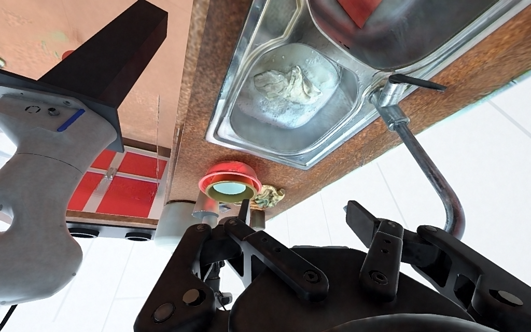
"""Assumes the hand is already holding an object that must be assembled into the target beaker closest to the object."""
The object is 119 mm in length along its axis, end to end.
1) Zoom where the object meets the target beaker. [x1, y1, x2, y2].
[170, 170, 270, 270]
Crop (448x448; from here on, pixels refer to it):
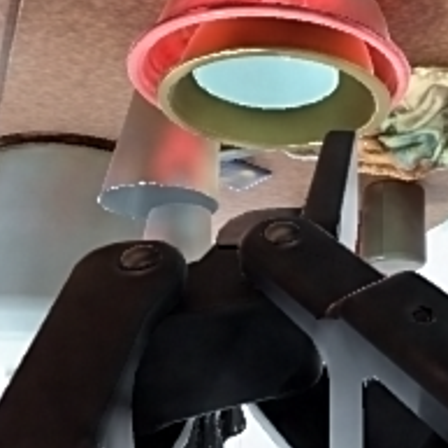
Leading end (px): (180, 211)
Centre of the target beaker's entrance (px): (159, 203)
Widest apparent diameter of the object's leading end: 60 px
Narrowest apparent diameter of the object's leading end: 17 px
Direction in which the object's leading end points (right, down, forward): [-0.07, -0.84, 0.54]
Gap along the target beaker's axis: 5.6 mm
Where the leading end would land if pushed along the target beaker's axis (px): (181, 205)

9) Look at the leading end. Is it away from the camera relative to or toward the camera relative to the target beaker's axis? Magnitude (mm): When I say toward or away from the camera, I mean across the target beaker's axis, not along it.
Unclear from this view: somewhere between 6.0 mm toward and 23.0 mm away. I'd look again from closer, or from another side.

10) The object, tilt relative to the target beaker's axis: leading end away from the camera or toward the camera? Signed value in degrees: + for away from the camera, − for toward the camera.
0

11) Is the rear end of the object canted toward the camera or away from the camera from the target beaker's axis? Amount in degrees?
0°
